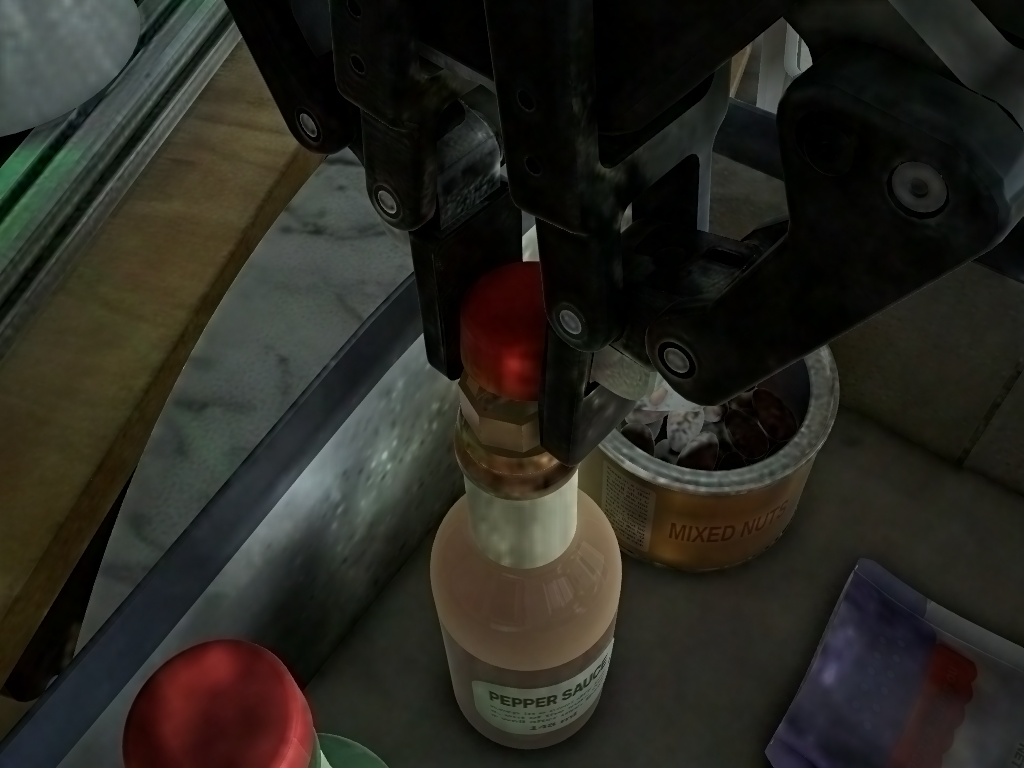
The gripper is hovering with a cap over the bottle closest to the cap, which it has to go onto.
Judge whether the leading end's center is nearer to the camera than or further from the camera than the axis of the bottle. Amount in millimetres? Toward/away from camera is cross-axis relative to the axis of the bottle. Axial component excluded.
further, 4.1 mm
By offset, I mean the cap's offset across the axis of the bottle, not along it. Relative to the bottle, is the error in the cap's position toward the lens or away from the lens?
Away from the lens
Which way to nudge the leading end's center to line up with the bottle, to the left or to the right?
left
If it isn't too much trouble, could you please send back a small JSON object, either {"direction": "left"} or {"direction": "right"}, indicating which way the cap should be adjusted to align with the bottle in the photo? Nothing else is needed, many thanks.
{"direction": "left"}
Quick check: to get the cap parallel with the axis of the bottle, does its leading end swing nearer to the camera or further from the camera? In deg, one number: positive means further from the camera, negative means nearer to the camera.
6
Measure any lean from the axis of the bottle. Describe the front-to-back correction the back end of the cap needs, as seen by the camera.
Leaning toward the camera
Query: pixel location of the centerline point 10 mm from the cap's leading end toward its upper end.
[529, 315]
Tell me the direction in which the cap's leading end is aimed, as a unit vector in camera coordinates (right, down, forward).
[0.03, 0.64, 0.77]
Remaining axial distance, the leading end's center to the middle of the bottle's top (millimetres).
1.9 mm
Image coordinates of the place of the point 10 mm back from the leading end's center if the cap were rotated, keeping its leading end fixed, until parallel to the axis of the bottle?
[529, 319]
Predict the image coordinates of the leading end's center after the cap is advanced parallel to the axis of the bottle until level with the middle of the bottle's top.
[530, 358]
